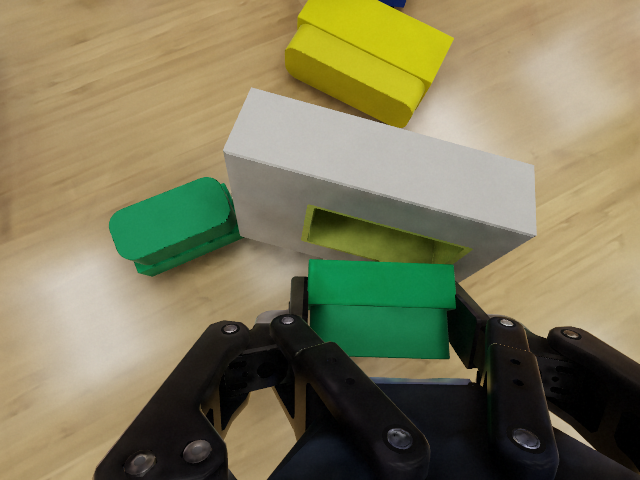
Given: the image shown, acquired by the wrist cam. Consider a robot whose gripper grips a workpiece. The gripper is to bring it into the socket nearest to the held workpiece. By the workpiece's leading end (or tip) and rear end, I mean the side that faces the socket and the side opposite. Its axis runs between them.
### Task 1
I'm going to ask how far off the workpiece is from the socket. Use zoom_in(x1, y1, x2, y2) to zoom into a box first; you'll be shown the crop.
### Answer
zoom_in(270, 110, 570, 410)
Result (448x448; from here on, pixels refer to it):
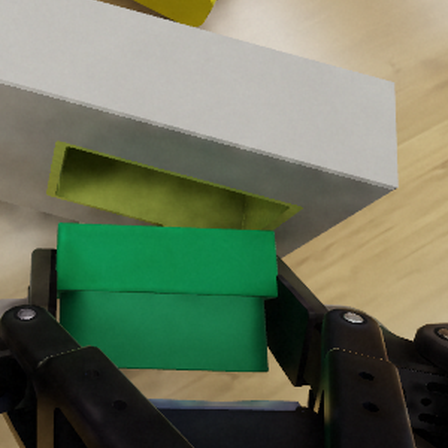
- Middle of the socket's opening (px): [162, 200]
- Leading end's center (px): [157, 237]
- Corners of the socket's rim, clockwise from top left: [66, 145], [291, 206], [240, 245], [55, 195]
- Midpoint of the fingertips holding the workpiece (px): [152, 274]
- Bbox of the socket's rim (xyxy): [55, 145, 291, 245]
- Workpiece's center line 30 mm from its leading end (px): [158, 335]
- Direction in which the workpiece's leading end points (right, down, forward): [0.03, -0.96, 0.28]
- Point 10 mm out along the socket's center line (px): [156, 229]
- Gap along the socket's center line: 11.1 mm
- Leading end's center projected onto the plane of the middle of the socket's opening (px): [162, 206]
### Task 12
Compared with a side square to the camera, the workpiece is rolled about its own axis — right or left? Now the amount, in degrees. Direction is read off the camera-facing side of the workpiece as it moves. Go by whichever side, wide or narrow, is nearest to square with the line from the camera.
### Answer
Right, 11 degrees
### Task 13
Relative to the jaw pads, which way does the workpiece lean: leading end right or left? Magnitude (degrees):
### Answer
Right, 1 degree
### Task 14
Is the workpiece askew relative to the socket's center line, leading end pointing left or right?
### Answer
Left
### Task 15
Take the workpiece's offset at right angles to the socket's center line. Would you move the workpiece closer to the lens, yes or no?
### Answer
Yes
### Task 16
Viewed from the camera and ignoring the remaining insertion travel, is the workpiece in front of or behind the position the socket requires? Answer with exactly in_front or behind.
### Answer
behind
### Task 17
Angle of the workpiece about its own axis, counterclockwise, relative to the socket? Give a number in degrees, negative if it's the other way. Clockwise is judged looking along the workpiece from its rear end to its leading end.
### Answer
4
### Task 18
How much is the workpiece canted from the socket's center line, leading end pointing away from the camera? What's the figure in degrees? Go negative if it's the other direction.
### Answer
-10
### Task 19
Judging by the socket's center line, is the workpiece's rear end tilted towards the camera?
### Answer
No
